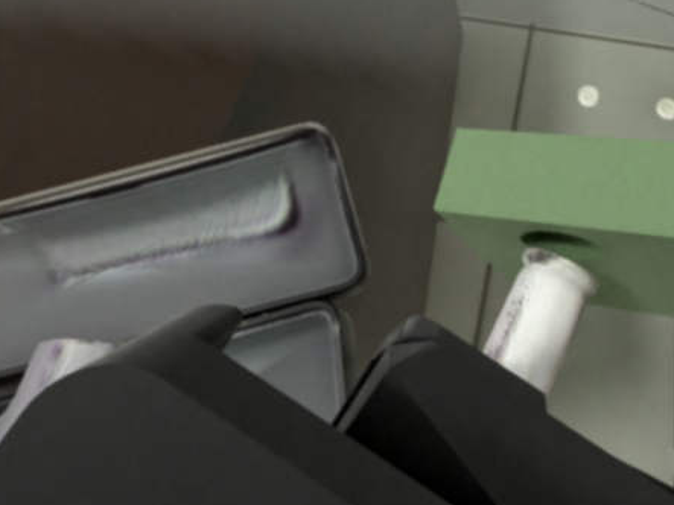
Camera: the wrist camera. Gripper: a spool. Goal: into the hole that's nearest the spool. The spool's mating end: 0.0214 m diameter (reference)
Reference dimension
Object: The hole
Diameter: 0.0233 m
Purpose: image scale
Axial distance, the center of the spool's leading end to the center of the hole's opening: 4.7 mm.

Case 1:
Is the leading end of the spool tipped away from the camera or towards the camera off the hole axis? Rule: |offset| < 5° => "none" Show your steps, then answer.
If it were straight, the spool would be seen about 77° from end-on
It's seen about 80° from end-on
Its tail end leans 80 - 77 = 3° away from the camera, so its leading end points towards the camera
Final answer: none

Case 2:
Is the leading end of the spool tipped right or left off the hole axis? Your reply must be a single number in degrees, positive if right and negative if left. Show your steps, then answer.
Leading end at [562, 265]
20 mm back along its center line: [531, 340]
If it were straight, that would be at [550, 346]
The difference has a component of 19.9 px left
At about 4.0 px/mm, that's 19.9 / 4.0 = 5.0 mm
Its tail end leans asin(5.0 / 20) = 14° that way, so its leading end points right
Final answer: +14

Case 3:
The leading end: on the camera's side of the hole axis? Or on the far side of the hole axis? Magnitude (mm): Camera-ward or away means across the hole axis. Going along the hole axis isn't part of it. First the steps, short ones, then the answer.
Leading end at [562, 265], hole at [562, 246]
Gap along the axis ≈ 4.7 mm
Pushed straight in, it lands at [565, 247]
Its miss has a component of 1.0 px away from the camera
Scale that way ≈ 1.0 px/mm
Offset = 1.0 / 1.0 = 1.0 mm
Final answer: 1.0 mm to the far side

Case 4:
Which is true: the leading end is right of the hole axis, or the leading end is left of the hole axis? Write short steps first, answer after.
Leading end at [562, 265], hole at [562, 246]
Gap along the axis ≈ 4.7 mm
Pushed straight in, it lands at [565, 247]
Its miss has a component of 3.2 px right
Scale that way ≈ 3.67 px/mm
Offset = 3.2 / 3.67 = 0.9 mm
Final answer: Right

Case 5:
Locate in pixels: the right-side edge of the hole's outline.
[604, 254]

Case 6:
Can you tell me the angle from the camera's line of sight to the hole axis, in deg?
75

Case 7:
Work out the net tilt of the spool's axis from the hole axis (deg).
15
